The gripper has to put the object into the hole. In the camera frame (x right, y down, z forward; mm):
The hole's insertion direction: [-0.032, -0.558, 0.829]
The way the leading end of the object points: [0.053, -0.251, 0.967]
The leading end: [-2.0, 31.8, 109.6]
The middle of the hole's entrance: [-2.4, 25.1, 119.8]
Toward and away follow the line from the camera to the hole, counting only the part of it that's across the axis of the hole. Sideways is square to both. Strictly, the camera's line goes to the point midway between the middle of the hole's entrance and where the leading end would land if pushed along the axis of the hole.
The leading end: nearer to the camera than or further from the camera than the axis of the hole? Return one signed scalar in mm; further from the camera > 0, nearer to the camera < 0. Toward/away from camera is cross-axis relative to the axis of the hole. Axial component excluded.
0

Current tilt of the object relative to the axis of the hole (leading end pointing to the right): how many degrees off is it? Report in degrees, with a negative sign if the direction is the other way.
5

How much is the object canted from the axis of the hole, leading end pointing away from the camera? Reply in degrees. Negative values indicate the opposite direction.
19
